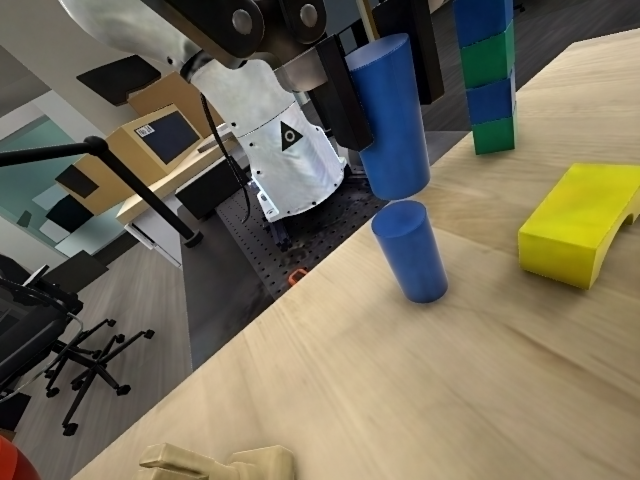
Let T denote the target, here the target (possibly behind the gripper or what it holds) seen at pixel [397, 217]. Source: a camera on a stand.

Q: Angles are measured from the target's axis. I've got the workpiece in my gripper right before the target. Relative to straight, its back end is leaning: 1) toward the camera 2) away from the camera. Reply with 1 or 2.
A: 1
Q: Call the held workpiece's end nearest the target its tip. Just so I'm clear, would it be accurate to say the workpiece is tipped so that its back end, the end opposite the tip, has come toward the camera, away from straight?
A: Yes
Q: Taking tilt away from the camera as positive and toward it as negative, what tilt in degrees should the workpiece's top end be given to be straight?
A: +5°
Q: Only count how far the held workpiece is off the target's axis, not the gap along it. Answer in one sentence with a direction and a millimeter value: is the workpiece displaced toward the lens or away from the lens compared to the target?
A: It is displaced 8.4 mm away from the lens.
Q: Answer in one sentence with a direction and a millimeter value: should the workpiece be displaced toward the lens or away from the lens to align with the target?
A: It should be displaced 8.4 mm toward the lens.
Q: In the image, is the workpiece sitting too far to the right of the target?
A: Yes
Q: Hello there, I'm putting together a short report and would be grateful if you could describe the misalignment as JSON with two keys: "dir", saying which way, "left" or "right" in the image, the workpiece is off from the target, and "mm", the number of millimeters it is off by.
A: {"dir": "right", "mm": 7.6}
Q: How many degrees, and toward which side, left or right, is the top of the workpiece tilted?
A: 4 degrees, right
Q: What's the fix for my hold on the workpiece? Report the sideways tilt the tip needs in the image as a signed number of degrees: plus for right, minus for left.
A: 4°
